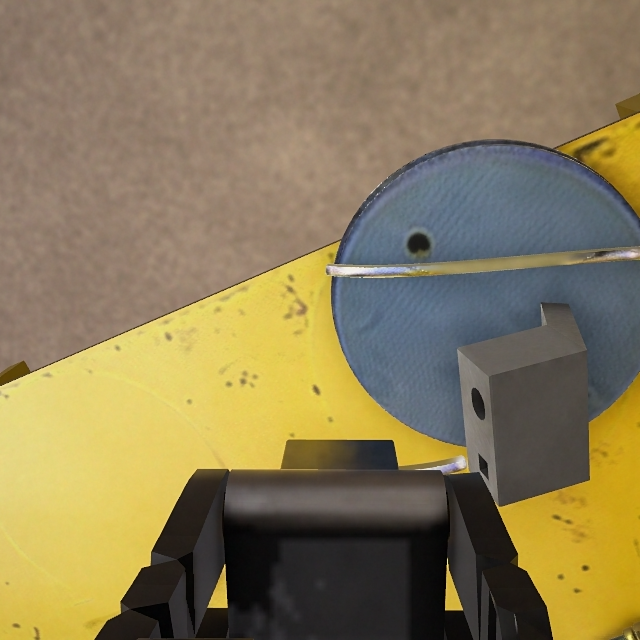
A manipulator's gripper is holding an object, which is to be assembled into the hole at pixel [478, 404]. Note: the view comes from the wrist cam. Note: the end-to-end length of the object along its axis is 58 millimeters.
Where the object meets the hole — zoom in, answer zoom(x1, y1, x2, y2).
zoom(380, 330, 600, 550)
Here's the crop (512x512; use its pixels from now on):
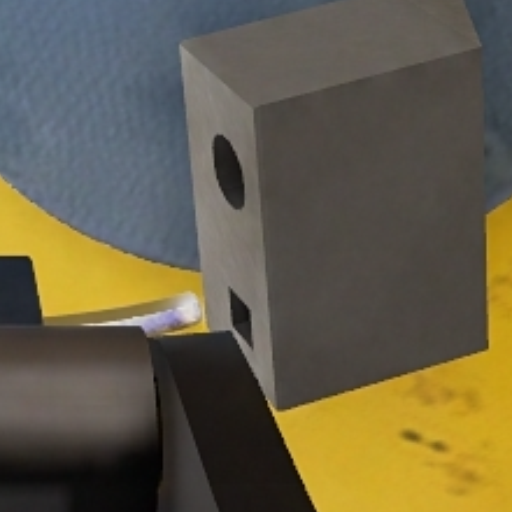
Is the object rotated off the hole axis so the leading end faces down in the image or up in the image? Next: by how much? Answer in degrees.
Down, 8°
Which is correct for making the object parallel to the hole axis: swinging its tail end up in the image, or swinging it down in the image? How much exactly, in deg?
Down, 8°
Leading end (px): (200, 308)
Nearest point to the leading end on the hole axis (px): (158, 191)
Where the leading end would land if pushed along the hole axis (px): (272, 287)
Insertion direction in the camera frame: [0.96, -0.23, 0.17]
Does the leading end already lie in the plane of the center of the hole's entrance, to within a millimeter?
No
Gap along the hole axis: 8 mm
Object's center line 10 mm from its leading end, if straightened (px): (105, 335)
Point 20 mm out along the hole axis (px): (41, 222)
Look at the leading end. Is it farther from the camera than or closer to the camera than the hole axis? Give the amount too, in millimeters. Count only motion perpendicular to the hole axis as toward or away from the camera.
Closer, 2 mm
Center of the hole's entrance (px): (228, 172)
